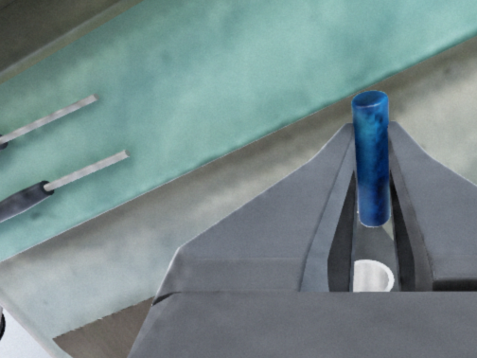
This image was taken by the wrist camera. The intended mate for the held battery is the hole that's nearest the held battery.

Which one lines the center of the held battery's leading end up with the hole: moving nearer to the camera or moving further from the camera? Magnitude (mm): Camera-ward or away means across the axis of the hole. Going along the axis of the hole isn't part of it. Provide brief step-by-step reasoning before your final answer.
Leading end at (374, 217), hole at (364, 279)
Gap along the axis ≈ 22.6 mm
Pushed straight in, it lands at (374, 274)
Its miss has a component of 5.7 px further from the camera
Scale that way ≈ 2.2 px/mm
Offset = 5.7 / 2.2 = 2.6 mm
=> Nearer, 2.6 mm
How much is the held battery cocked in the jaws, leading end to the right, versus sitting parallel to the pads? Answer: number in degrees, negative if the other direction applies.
0
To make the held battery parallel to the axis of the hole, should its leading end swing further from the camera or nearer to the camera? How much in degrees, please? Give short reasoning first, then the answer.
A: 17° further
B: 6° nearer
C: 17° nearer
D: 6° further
Leading end at (374, 217)
30 mm back along its center line: (370, 136)
If it were straight, that would be at (376, 132)
The difference has a component of 4.2 px nearer to the camera
At about 1.47 px/mm, that's 4.2 / 1.47 = 2.9 mm
Its rear end leans asin(2.9 / 30) = 6° that way, so its leading end points further from the camera
=> B
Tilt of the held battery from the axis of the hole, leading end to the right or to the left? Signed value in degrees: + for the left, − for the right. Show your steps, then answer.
Leading end at (374, 217)
30 mm back along its center line: (370, 136)
If it were straight, that would be at (376, 132)
The difference has a component of 5.4 px to the left
At about 3.41 px/mm, that's 5.4 / 3.41 = 1.6 mm
Its rear end leans asin(1.6 / 30) = 3° that way, so its leading end points to the right
=> -3
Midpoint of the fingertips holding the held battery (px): (371, 139)
